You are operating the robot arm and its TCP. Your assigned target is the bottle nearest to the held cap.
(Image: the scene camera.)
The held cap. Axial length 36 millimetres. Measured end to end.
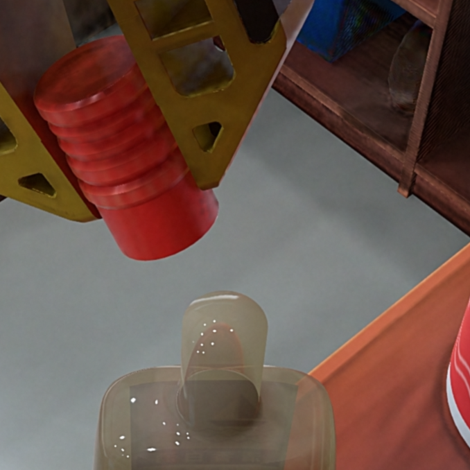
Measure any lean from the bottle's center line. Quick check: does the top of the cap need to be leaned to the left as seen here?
No.
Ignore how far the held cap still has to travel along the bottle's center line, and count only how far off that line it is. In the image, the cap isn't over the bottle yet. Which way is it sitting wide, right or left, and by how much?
Left, 12 mm
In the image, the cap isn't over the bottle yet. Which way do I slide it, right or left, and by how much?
Right, 12 mm
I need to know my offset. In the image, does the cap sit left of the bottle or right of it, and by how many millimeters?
Left of it, 12 mm
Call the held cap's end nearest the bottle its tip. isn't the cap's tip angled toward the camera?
yes
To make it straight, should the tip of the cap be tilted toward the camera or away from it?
The tip should be tilted 15° away from the camera.
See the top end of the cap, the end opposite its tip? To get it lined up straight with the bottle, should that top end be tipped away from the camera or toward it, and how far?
Toward the camera, 15 degrees.
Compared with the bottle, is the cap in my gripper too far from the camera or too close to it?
It's too close to the camera.
